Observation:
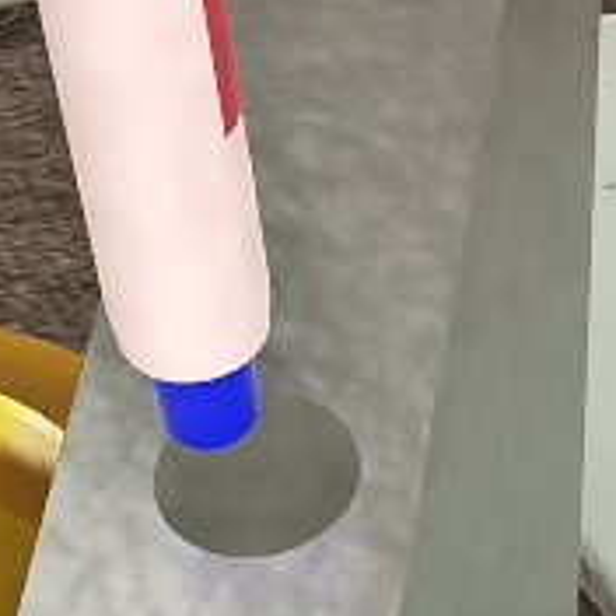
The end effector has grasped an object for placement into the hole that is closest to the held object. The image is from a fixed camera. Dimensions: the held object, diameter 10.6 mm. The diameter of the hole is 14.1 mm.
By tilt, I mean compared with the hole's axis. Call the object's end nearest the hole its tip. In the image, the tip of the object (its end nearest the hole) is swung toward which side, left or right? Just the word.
left
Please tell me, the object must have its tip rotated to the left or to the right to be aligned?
To the right.
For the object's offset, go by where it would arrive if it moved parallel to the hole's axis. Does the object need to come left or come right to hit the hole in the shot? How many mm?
Right, 2.1 mm
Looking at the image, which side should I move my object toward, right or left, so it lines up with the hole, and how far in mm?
Right, 2.1 mm
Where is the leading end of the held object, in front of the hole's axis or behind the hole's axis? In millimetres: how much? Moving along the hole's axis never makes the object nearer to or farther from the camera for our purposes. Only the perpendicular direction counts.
3.1 mm behind
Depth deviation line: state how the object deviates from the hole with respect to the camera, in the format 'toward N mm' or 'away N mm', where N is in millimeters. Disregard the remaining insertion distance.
away 3.1 mm
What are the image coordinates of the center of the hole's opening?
(256, 473)
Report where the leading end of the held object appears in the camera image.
(211, 420)
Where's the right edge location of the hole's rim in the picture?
(359, 450)
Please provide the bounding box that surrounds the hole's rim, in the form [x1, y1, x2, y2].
[152, 391, 361, 557]
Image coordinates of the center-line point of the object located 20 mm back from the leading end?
(168, 194)
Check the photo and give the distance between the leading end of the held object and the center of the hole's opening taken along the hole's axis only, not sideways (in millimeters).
2.8
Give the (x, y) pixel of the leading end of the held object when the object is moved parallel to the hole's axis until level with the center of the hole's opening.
(217, 445)
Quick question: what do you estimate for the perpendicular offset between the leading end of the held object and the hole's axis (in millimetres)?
3.7
